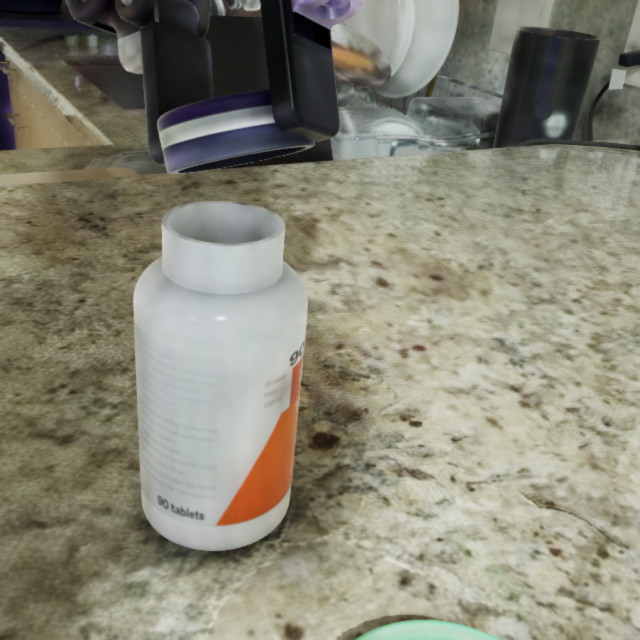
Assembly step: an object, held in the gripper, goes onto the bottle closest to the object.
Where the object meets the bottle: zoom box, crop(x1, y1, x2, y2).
crop(70, 20, 370, 320)
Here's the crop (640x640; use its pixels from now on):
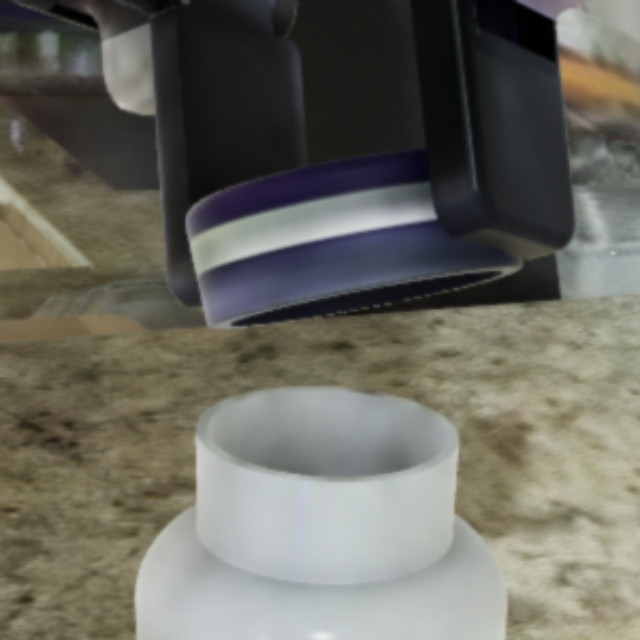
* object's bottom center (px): [367, 299]
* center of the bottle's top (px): [329, 430]
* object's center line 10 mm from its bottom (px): [350, 218]
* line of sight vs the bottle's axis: 68.8°
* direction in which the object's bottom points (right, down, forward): [0.19, 0.97, 0.18]
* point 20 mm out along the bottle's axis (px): [333, 279]
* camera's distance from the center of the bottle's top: 20.1 cm
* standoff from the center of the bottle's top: 1.8 cm
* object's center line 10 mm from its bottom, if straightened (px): [370, 218]
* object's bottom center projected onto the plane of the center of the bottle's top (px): [362, 431]
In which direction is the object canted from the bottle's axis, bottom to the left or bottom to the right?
right
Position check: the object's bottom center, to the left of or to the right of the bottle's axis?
right
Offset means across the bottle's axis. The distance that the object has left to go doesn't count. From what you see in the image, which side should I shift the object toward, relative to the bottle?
The left
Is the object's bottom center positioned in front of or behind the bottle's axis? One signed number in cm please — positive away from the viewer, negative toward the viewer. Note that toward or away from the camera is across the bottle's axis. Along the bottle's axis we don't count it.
0.0
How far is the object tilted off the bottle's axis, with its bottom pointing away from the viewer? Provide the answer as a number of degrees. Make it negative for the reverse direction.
-20.2
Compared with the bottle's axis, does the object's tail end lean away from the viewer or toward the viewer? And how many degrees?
away, 20.2°
